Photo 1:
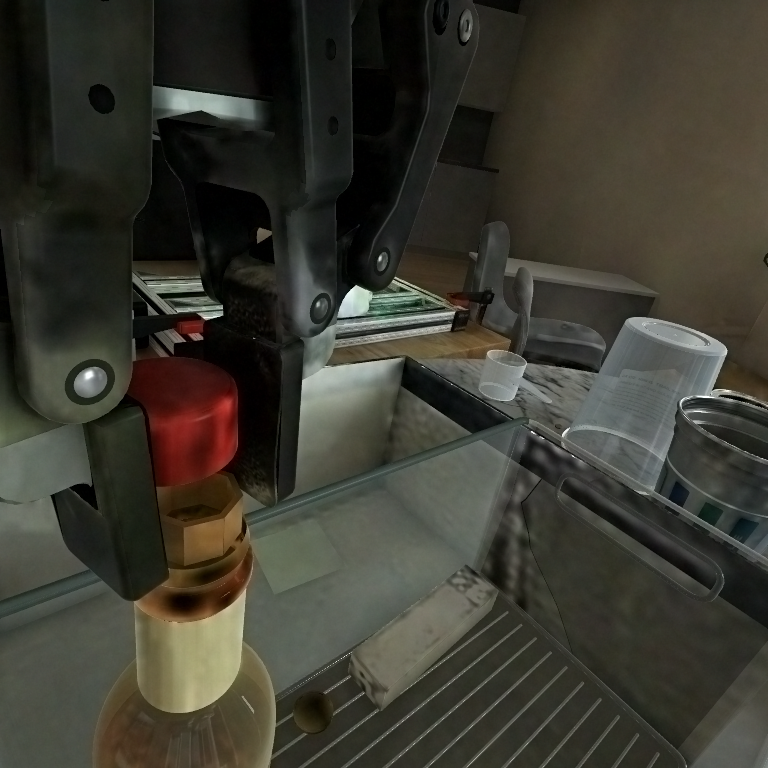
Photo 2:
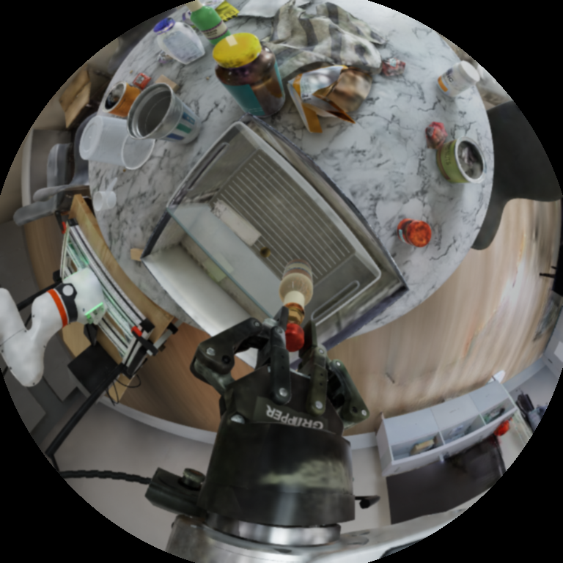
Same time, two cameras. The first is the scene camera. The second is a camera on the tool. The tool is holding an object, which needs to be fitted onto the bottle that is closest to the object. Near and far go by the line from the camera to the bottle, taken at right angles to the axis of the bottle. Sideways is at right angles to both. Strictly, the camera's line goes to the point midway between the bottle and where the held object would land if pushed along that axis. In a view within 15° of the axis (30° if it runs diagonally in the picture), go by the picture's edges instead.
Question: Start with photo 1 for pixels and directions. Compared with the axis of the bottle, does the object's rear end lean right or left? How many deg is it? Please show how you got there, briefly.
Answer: Leading end at (171, 445)
10 mm back along its center line: (168, 401)
If it were straight, that would be at (170, 401)
The difference has a component of 2.3 px left
At about 5.92 px/mm, that's 2.3 / 5.92 = 0.4 mm
Its rear end leans asin(0.4 / 10) = 2° that way, so its leading end points right
Answer: Left, 2°
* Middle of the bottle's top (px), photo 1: (193, 493)
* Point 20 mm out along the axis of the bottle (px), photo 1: (193, 410)
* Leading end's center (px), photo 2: (291, 333)
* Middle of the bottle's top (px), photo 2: (290, 323)
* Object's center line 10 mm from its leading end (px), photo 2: (290, 340)
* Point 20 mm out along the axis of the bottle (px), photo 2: (289, 335)
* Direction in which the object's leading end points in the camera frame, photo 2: [0.10, -0.39, 0.92]
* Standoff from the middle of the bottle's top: 12.3 mm
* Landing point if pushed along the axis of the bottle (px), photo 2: (292, 326)
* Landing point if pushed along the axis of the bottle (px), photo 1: (173, 495)
